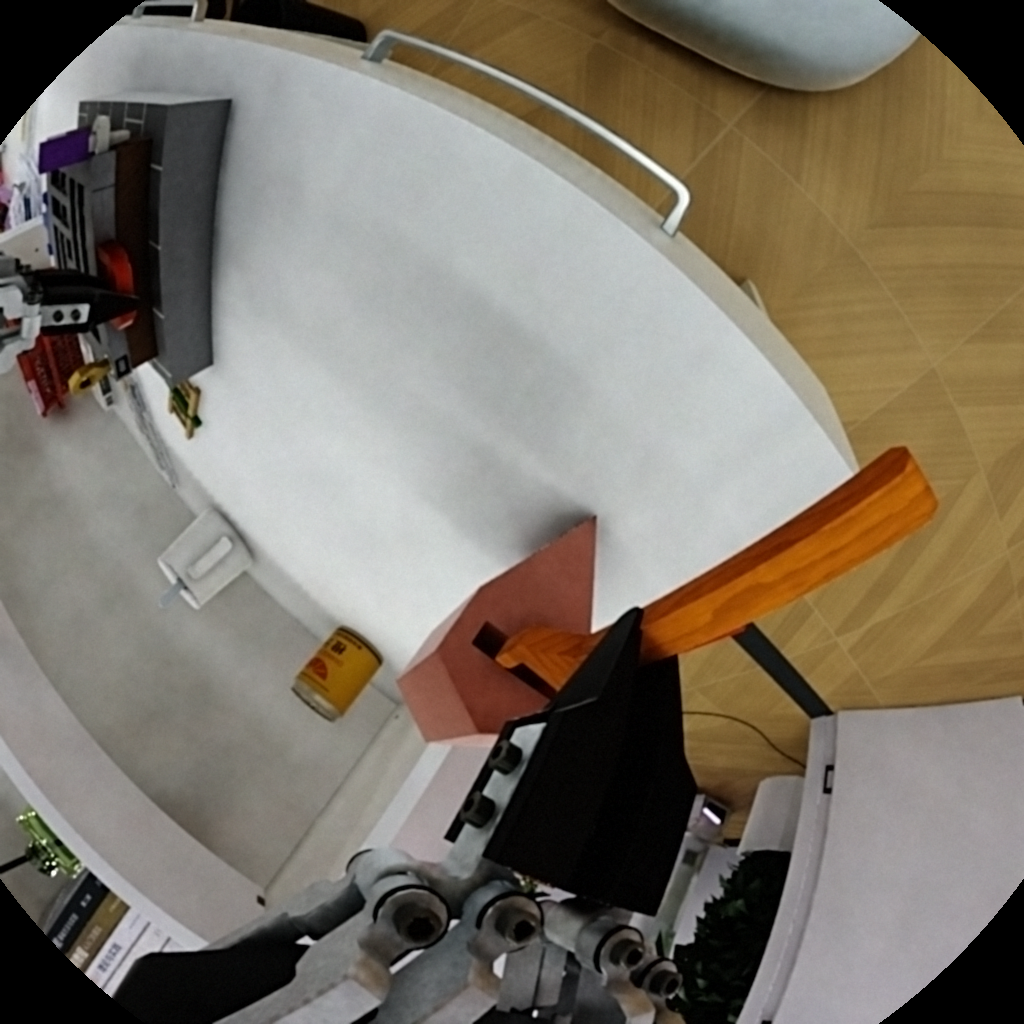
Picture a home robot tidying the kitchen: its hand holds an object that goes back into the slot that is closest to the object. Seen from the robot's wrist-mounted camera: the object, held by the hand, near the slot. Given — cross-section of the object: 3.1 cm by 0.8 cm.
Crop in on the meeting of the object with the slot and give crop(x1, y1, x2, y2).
crop(380, 500, 870, 990)
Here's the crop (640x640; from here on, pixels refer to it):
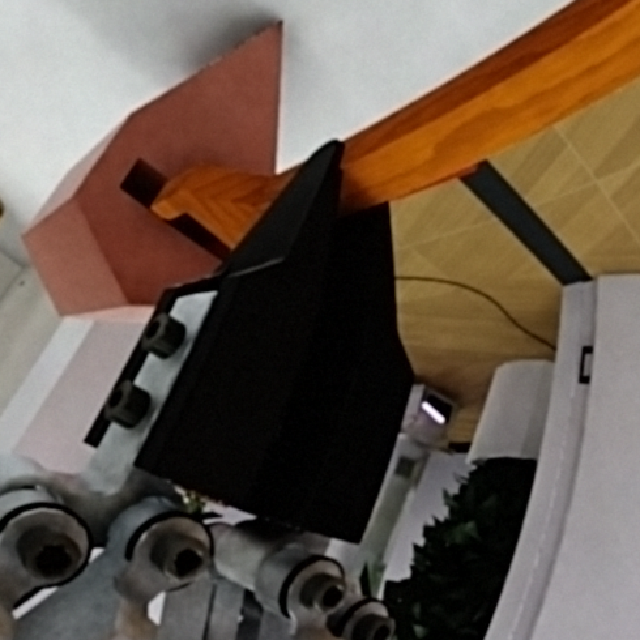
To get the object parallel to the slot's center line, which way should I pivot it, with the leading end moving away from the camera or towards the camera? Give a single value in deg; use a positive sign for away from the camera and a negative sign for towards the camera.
-1
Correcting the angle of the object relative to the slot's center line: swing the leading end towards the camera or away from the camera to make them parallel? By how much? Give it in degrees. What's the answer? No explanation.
Towards, 1°
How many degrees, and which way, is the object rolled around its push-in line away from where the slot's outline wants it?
4° clockwise.
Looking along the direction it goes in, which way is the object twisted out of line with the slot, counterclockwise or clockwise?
It's twisted 4° clockwise out of line.
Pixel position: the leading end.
(207, 235)
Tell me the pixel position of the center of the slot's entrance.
(182, 211)
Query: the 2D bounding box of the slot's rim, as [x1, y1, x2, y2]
[119, 156, 239, 263]
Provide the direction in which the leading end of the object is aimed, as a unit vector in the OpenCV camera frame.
[-0.45, 0.50, 0.74]
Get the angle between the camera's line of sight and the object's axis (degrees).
32°
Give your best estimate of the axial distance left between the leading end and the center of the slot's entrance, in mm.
7.5 mm
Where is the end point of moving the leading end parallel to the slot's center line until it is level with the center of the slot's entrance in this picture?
(191, 241)
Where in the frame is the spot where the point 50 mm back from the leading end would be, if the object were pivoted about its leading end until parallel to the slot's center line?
(356, 170)
